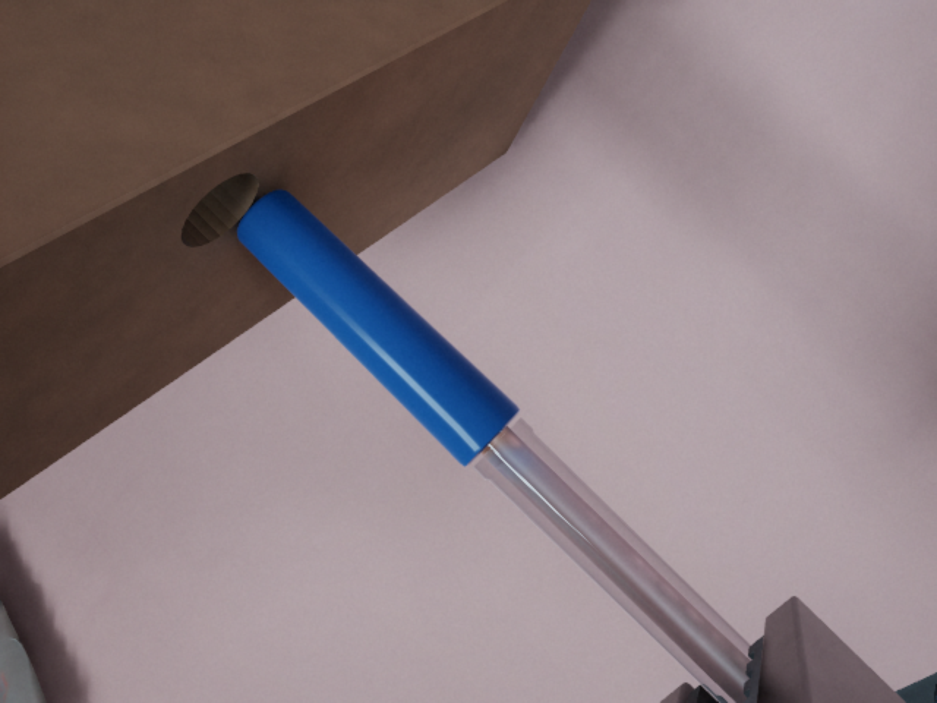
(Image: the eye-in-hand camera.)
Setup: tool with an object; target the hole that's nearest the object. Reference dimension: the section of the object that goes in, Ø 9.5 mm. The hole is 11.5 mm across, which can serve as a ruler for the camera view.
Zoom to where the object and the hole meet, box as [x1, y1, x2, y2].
[140, 90, 490, 440]
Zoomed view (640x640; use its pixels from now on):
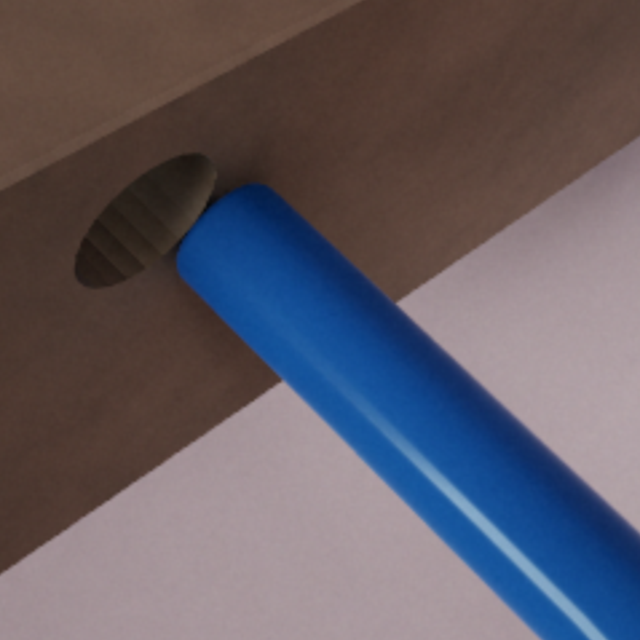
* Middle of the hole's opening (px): x=146, y=222
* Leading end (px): x=218, y=224
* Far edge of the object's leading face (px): x=233, y=241
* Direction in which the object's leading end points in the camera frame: [-0.72, -0.69, 0.10]
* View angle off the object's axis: 69°
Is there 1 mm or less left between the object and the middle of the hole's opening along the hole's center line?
Yes
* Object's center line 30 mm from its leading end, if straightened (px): x=523, y=528
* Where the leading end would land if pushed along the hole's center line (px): x=216, y=223
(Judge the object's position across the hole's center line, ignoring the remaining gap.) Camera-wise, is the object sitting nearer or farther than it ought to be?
farther
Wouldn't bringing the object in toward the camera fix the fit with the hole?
Yes
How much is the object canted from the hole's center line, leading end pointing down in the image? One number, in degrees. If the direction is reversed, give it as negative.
1
